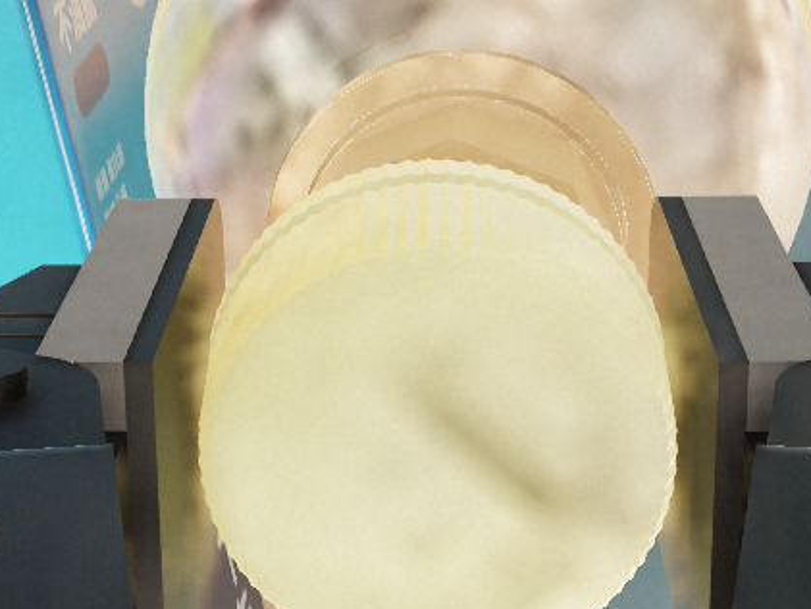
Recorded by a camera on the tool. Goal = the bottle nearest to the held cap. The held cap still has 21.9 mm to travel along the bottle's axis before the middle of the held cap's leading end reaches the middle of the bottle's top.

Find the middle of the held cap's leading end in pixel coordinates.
(436, 374)
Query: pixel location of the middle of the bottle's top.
(453, 297)
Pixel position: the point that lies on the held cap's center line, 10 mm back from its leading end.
(434, 438)
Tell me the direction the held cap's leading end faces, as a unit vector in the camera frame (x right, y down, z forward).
[0.05, -0.40, 0.91]
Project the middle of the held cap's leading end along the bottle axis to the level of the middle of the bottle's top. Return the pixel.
(457, 263)
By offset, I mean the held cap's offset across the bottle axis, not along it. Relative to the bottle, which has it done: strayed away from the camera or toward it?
toward
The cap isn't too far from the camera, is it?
No, it isn't.
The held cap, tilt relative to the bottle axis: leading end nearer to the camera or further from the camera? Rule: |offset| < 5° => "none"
none
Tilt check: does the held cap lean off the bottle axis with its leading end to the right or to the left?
left
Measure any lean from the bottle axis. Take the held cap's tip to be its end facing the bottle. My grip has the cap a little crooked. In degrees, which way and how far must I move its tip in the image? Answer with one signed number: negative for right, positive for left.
-4°
